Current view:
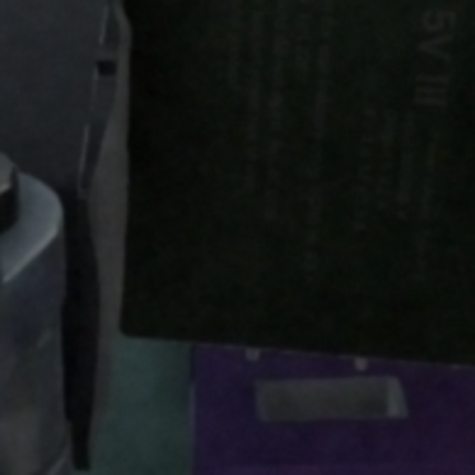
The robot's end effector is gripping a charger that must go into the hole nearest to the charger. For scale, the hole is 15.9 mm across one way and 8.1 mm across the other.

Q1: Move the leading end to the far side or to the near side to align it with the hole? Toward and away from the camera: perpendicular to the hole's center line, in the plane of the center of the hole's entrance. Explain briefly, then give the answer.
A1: Leading end at [306, 353], hole at [329, 398]
Gap along the axis ≈ 7.8 mm
Pushed straight in, it lands at [306, 409]
Its miss has a component of 11.8 px to the near side
Scale that way ≈ 4.6 px/mm
Offset = 11.8 / 4.6 = 2.6 mm
Final answer: Far side

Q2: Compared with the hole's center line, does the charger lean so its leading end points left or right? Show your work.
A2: Leading end at [306, 353]
30 mm back along its center line: [324, 117]
If it were straight, that would be at [308, 117]
The difference has a component of 15.7 px right
At about 9.17 px/mm, that's 15.7 / 9.17 = 1.7 mm
Its rear end leans asin(1.7 / 30) = 3° that way, so its leading end points left
Final answer: Left

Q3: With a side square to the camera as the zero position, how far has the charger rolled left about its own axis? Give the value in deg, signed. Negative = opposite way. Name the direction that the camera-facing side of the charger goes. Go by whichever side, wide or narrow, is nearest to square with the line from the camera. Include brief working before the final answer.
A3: Across its leading end, its midline runs from [247, 348] to [366, 358]
Square to the camera, that would run from [247, 348] to [366, 359]
So it's rolled about 1° right
Final answer: -1

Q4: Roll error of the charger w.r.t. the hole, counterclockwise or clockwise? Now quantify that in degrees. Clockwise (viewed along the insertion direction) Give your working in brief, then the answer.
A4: Across its leading end, its midline runs from [247, 348] to [366, 358]
Matched to the hole, that would run from [247, 352] to [366, 355]
So it's rolled about 7° clockwise
Final answer: Clockwise, 7°

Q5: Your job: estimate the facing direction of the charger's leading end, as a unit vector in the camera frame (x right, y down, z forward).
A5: [-0.02, 0.93, 0.38]

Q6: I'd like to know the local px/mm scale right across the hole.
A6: 8.2

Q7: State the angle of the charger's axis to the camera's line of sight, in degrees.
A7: 59°
